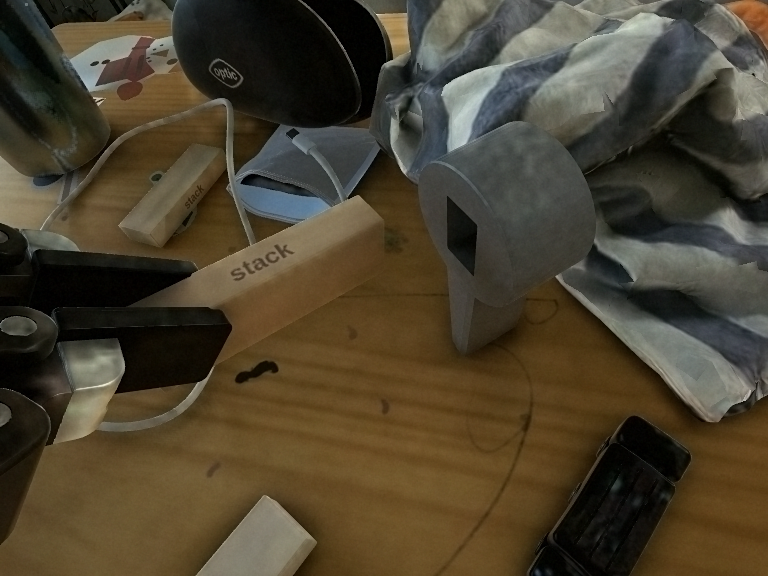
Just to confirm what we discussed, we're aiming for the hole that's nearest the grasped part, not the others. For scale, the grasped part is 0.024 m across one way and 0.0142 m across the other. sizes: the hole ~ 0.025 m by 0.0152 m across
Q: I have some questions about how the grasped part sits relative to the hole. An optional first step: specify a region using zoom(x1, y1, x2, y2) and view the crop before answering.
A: zoom(120, 0, 530, 410)
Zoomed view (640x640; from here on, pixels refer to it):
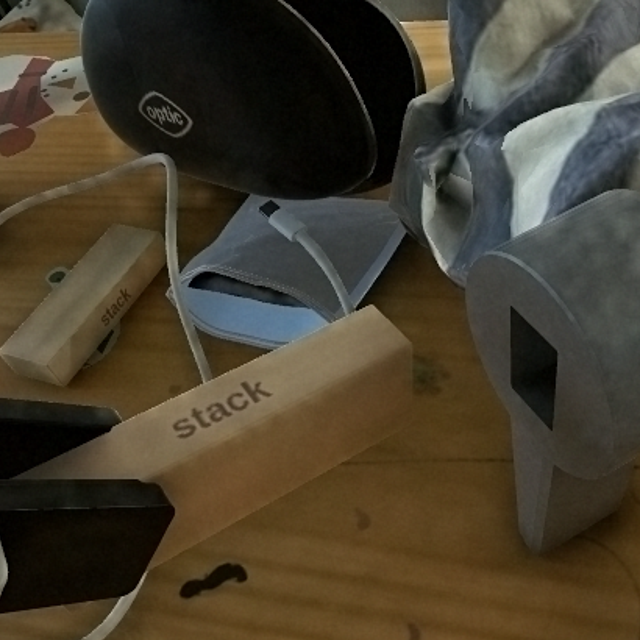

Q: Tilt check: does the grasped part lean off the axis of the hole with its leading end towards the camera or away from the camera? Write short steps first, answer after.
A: If it were straight, the grasped part would be seen about 77° from end-on
It's seen about 68° from end-on
Its tail end leans 77 - 68 = 9° towards the camera, so its leading end points away from the camera
Final answer: Away

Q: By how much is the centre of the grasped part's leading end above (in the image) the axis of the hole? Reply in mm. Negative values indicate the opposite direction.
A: +14.3

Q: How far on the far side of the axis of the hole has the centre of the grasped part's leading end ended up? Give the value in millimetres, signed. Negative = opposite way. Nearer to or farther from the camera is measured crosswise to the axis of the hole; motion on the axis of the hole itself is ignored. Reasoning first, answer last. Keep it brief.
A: Leading end at (393, 365), hole at (532, 371)
Gap along the axis ≈ 22.5 mm
Pushed straight in, it lands at (485, 317)
Its miss has a component of 17.3 px away from the camera
Scale that way ≈ 1.86 px/mm
Offset = 17.3 / 1.86 = 9.3 mm
Final answer: +9.3

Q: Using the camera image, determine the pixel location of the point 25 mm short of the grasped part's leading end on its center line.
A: (288, 420)

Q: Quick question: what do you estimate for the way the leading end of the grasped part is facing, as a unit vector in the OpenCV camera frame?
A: [0.81, -0.47, 0.35]

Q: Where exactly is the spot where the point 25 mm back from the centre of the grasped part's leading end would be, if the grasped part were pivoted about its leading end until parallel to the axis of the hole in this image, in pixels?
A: (285, 421)
